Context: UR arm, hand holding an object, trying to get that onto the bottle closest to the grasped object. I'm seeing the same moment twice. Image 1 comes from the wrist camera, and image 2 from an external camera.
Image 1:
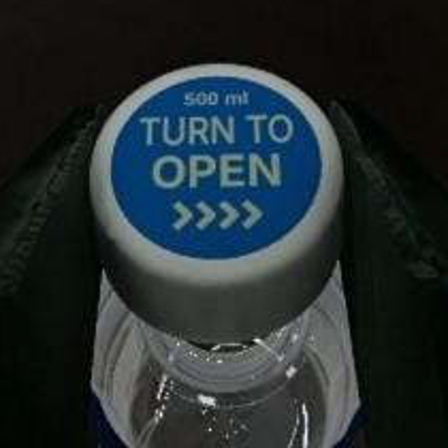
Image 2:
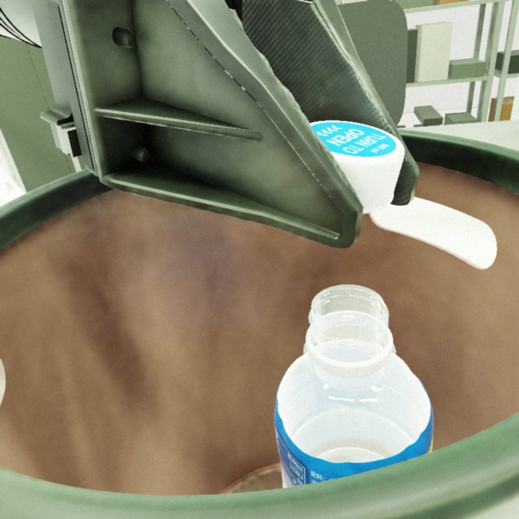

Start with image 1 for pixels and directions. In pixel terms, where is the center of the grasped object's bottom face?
[219, 225]

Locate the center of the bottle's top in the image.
[223, 282]

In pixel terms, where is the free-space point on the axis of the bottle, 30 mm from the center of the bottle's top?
[220, 232]

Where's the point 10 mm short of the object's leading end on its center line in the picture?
[217, 183]

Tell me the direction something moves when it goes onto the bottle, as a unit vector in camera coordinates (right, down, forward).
[0.01, 0.50, 0.86]

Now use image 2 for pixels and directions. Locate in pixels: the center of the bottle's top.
[347, 303]

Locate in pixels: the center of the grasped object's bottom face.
[339, 186]

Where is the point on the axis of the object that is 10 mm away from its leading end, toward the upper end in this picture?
[346, 154]

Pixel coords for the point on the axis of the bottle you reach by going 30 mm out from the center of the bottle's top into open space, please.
[346, 224]

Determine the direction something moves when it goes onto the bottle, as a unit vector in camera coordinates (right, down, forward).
[0.11, 0.86, 0.49]

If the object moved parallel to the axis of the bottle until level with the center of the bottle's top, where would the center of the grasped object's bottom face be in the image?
[341, 301]

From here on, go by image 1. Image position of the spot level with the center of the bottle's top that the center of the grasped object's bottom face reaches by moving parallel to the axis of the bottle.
[224, 296]

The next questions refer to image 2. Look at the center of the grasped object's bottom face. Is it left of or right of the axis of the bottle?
left

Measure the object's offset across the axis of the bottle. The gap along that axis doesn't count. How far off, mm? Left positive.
2.0 mm

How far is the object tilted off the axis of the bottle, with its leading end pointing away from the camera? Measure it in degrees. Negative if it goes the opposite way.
6

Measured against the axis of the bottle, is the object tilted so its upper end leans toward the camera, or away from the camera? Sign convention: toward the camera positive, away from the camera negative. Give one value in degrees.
6

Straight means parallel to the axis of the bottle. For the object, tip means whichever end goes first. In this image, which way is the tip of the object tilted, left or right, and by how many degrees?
Left, 12 degrees

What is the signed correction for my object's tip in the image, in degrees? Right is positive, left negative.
12°

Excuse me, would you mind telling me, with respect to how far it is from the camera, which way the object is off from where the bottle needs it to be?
Too far from the camera

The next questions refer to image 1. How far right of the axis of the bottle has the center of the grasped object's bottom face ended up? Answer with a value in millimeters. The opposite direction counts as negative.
0.1

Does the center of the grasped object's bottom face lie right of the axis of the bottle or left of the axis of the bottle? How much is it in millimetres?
right, 0.1 mm

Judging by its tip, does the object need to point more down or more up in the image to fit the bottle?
up

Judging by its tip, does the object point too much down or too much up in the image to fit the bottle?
down
